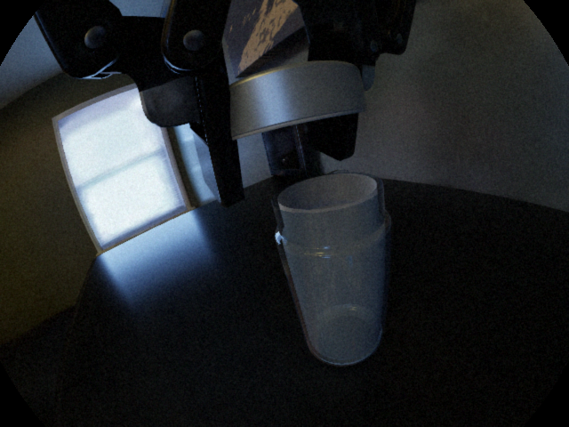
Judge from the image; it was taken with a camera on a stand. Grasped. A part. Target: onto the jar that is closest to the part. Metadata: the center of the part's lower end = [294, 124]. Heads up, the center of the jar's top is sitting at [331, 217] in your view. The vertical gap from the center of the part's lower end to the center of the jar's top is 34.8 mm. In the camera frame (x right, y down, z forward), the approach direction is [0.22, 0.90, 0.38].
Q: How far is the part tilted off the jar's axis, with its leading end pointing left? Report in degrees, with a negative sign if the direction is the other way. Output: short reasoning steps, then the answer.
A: Leading end at [294, 124]
10 mm back along its center line: [286, 92]
If it were straight, that would be at [286, 92]
The difference has a component of 0.3 px left
At about 3.36 px/mm, that's 0.3 / 3.36 = 0.1 mm
Its top leans asin(0.1 / 10) = 1° that way, so its leading end points right
Final answer: -1
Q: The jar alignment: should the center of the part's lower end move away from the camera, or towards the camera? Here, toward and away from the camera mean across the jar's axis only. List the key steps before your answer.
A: Leading end at [294, 124], jar at [331, 217]
Gap along the axis ≈ 34.8 mm
Pushed straight on, it lands at [315, 226]
Its miss has a component of 5.9 px towards the camera
Scale that way ≈ 1.26 px/mm
Offset = 5.9 / 1.26 = 4.7 mm
Final answer: Away
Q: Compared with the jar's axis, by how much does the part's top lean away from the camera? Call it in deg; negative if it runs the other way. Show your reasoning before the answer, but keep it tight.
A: Leading end at [294, 124]
10 mm back along its center line: [286, 92]
If it were straight, that would be at [286, 92]
The difference has a component of 0.0 px towards the camera
At about 0.48 px/mm, that's 0.0 / 0.48 = 0.0 mm
Its top leans asin(0.0 / 10) = 0° that way
Final answer: 0
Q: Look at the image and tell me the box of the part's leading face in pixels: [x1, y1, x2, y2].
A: [222, 111, 368, 143]
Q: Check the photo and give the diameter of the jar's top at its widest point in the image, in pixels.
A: 115 px
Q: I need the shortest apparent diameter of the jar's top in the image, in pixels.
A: 52 px
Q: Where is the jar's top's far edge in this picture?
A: [326, 197]
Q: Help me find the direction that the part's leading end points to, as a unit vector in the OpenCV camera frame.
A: [0.23, 0.89, 0.38]
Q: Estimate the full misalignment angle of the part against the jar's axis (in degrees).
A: 1°
